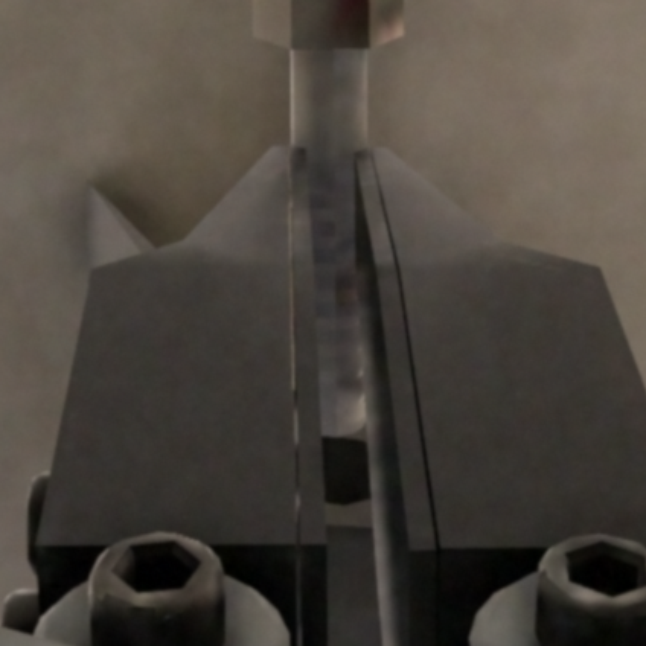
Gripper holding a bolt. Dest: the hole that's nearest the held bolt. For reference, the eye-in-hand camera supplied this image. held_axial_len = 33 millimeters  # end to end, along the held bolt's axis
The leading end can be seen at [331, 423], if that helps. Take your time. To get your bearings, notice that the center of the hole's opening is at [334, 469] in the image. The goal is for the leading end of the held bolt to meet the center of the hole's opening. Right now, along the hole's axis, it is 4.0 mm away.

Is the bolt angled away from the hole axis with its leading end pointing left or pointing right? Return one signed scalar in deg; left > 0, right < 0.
-1

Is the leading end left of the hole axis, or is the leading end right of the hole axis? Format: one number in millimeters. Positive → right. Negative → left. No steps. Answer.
0

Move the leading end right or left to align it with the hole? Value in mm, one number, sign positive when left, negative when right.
0

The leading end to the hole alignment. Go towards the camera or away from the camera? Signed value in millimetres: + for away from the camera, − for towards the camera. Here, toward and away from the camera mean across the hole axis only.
0

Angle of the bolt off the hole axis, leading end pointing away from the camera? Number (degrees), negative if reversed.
-8

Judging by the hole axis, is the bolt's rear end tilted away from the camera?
Yes

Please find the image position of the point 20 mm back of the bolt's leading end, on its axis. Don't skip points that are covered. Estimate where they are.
[329, 162]

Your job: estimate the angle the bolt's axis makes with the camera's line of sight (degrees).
67

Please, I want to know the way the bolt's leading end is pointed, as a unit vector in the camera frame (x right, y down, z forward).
[0.01, 0.99, 0.11]

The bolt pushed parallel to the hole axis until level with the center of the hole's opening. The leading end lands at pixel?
[330, 470]
